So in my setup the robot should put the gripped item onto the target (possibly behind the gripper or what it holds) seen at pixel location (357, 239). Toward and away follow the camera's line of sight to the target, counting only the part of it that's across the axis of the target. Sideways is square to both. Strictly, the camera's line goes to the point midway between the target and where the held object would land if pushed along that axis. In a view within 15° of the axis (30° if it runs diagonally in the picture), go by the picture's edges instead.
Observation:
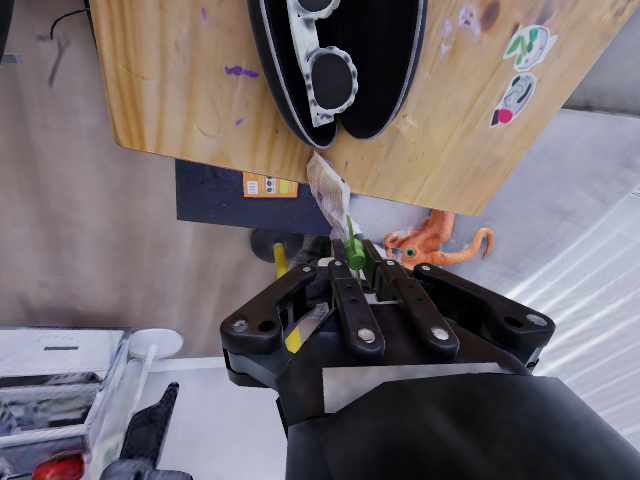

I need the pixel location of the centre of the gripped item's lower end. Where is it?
(350, 248)

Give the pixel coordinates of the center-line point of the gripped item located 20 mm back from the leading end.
(357, 263)

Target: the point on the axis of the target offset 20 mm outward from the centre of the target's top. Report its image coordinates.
(368, 255)

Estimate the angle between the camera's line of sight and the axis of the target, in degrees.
44°

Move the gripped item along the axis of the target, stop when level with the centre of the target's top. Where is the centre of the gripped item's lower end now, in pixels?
(346, 242)

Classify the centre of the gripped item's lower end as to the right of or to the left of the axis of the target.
Left

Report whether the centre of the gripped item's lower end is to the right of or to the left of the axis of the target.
Left

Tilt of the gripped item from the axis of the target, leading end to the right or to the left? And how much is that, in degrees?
Right, 2°

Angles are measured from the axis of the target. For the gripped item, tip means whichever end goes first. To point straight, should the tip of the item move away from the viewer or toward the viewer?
toward

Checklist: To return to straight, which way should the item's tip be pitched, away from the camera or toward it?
The tip should be pitched 12° toward the camera.
